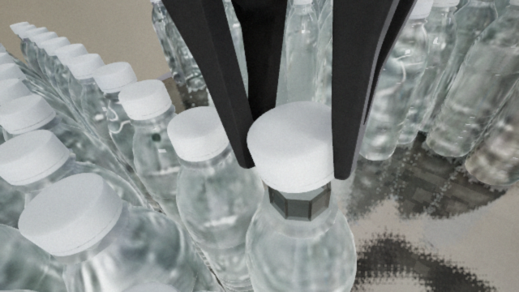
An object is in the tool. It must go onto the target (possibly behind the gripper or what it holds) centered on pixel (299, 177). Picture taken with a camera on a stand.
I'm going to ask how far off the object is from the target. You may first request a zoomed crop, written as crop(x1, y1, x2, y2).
crop(220, 110, 360, 250)
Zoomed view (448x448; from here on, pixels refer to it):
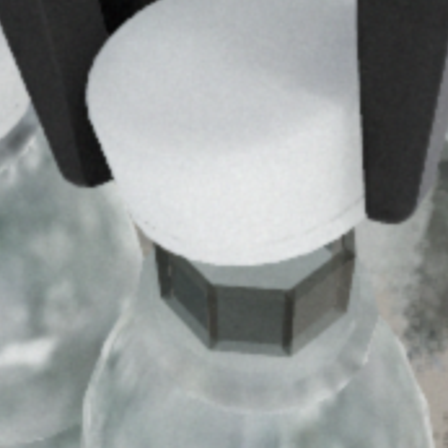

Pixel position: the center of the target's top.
(253, 216)

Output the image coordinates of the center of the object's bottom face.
(253, 156)

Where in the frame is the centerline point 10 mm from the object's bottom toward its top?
(234, 83)

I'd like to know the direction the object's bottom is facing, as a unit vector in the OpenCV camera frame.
[0.29, 0.73, 0.62]

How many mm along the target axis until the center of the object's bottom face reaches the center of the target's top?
8.8 mm

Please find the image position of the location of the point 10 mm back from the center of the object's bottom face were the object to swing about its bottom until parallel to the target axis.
(254, 82)

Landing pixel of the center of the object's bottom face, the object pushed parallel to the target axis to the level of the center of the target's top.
(253, 212)

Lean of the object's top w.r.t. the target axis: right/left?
left

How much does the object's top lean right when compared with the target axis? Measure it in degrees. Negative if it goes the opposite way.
-11

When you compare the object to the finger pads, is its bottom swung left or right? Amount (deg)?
0 degrees

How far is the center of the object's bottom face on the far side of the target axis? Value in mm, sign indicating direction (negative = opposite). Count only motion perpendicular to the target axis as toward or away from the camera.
0.6
